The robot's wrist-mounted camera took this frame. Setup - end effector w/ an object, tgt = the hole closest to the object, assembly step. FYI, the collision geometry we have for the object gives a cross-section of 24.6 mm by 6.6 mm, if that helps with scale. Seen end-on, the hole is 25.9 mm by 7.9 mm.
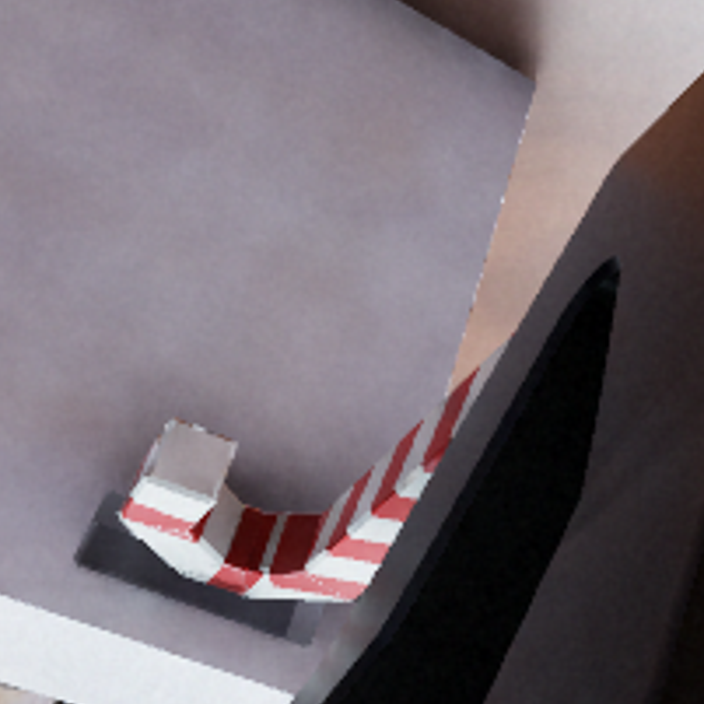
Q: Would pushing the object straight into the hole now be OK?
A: Not yet. Swing the object's rear end 3 deg right and 3 deg down in the image, pivoting on its leading end. Move the object 1.0 mm left and 1.3 mm down in the image. Then slide it straight in.
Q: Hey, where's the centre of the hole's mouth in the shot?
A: [210, 570]
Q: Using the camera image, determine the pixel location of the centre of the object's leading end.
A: [225, 556]
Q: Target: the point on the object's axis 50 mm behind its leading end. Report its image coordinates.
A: [421, 352]
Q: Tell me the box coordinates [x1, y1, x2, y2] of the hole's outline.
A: [71, 489, 333, 649]
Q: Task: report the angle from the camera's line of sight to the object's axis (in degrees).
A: 23 deg
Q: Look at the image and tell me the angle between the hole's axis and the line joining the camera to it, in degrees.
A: 21 deg
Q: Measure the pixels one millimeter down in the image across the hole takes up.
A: 10.0
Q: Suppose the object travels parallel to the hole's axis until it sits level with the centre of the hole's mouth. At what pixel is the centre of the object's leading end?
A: [222, 559]
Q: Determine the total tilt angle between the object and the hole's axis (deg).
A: 4 deg
